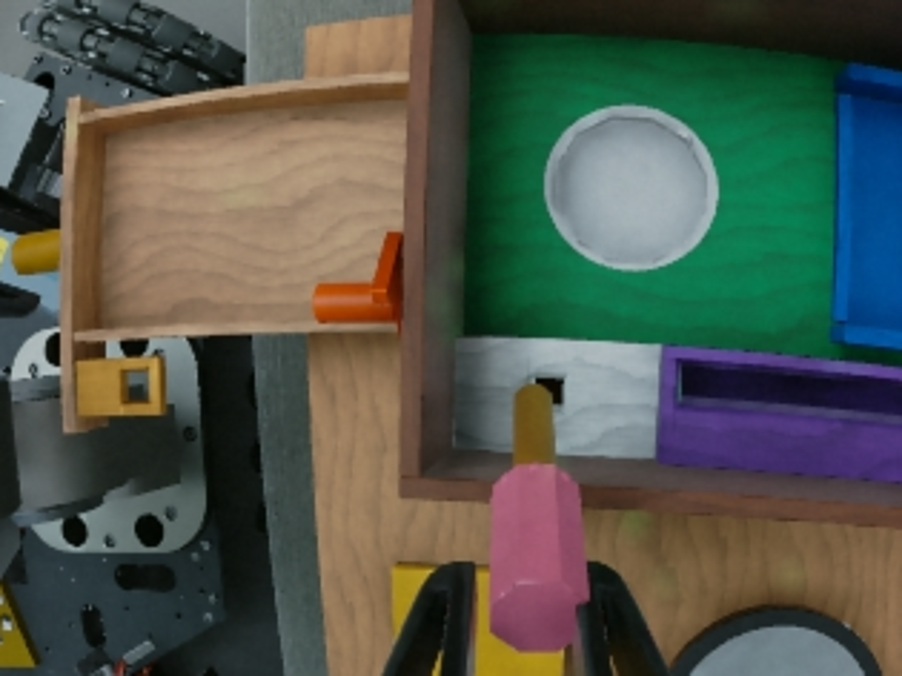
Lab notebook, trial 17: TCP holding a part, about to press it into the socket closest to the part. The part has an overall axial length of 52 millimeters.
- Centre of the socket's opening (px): (546, 394)
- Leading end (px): (532, 392)
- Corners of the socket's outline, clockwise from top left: (528, 374), (566, 376), (565, 414), (526, 412)
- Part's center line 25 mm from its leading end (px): (535, 479)
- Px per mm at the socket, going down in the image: 4.6
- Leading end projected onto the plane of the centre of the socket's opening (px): (544, 380)

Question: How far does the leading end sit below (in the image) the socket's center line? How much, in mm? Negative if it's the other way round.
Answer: -3.1

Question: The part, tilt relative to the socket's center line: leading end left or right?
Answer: Left

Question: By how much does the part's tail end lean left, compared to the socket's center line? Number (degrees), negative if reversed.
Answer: -4

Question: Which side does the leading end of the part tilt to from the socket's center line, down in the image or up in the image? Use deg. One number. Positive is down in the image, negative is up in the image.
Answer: -25

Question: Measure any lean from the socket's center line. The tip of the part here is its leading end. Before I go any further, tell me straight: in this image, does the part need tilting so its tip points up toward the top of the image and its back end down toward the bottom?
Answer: No
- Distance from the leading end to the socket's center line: 3.1 mm
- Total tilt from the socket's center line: 25°
